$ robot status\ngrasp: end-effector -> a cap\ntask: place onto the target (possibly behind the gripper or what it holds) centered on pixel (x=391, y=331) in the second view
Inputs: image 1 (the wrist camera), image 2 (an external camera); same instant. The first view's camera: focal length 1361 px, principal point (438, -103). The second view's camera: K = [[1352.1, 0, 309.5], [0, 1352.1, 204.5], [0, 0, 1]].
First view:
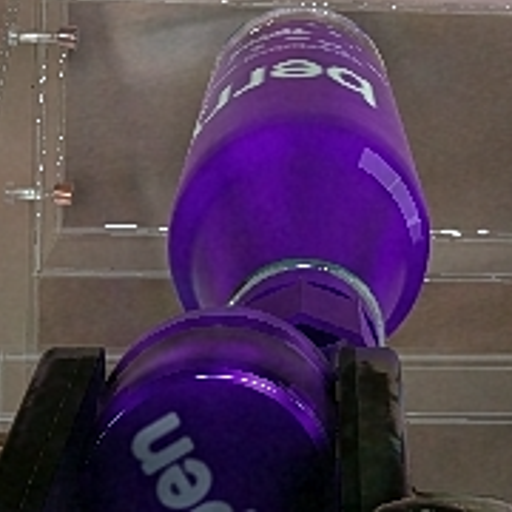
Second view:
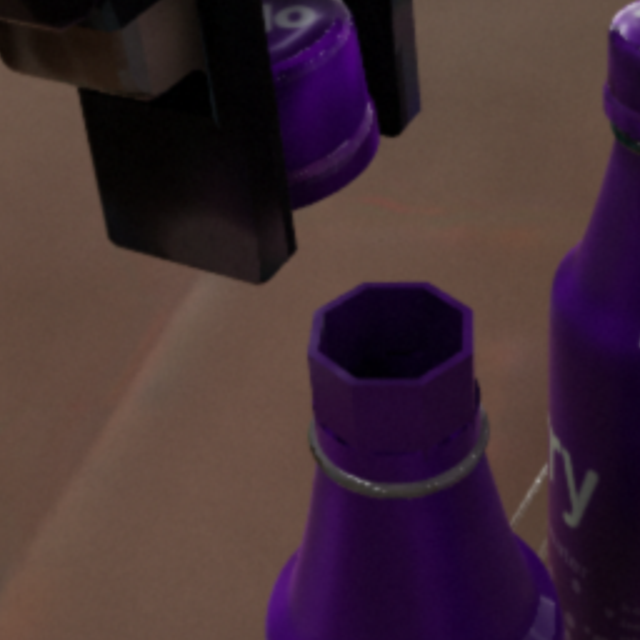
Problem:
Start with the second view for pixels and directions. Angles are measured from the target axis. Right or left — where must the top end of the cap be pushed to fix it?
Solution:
It must be pushed to the right.
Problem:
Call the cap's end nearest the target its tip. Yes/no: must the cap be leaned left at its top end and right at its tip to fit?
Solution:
no
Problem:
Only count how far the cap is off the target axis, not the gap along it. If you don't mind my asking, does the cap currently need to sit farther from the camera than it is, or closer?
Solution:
farther
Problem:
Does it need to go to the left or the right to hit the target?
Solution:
right
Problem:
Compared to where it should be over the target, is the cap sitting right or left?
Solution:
left
